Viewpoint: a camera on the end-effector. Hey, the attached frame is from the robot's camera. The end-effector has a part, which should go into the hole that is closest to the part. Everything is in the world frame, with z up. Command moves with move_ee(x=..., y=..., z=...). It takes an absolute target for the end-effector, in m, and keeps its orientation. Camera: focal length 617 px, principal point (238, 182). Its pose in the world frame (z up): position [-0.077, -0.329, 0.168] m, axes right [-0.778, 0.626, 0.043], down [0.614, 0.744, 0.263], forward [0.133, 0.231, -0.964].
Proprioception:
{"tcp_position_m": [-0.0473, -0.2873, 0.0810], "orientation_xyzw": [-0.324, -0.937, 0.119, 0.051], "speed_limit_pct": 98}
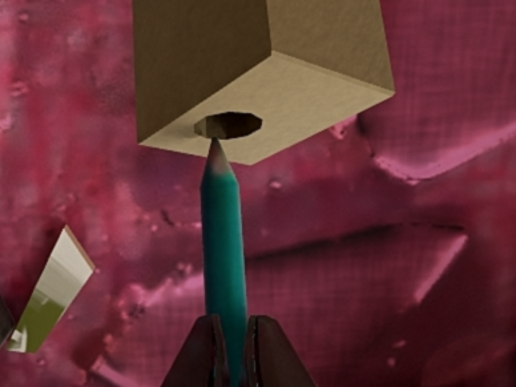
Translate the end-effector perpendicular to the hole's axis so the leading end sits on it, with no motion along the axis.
move_ee(x=-0.0502, y=-0.2872, z=0.0834)

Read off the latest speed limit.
98%
